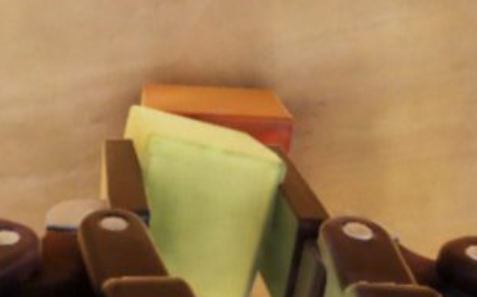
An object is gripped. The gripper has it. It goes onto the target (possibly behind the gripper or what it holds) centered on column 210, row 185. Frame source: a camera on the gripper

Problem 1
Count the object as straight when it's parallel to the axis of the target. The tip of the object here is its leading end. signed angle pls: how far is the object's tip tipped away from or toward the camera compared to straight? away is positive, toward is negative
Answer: +5°

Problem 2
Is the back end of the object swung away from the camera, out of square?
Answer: No

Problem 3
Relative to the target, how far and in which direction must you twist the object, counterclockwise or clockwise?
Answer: Twist it 9° counterclockwise.

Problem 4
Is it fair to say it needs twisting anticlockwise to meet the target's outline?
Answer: Yes

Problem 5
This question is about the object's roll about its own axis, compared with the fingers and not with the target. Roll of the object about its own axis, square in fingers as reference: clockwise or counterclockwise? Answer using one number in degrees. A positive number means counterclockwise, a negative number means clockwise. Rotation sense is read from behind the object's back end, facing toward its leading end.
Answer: -8

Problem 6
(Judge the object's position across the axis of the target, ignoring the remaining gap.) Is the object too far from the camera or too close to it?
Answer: Too close to the camera, by 5 mm.

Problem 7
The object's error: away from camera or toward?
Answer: Toward the camera.

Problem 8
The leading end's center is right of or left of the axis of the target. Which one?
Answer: Left

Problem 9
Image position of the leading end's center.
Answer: (174, 182)

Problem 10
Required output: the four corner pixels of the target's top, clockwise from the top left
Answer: (141, 110), (296, 118), (275, 255), (131, 246)

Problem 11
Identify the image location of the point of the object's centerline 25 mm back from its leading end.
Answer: (182, 215)

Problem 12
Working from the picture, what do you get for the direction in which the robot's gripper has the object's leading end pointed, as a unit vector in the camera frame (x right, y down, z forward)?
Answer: [0.08, -0.25, 0.97]

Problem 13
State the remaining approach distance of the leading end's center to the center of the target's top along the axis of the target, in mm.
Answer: 5 mm

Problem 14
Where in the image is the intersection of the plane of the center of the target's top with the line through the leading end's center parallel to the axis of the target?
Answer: (173, 175)

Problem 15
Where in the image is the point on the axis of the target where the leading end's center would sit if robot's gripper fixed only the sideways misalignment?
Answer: (213, 192)
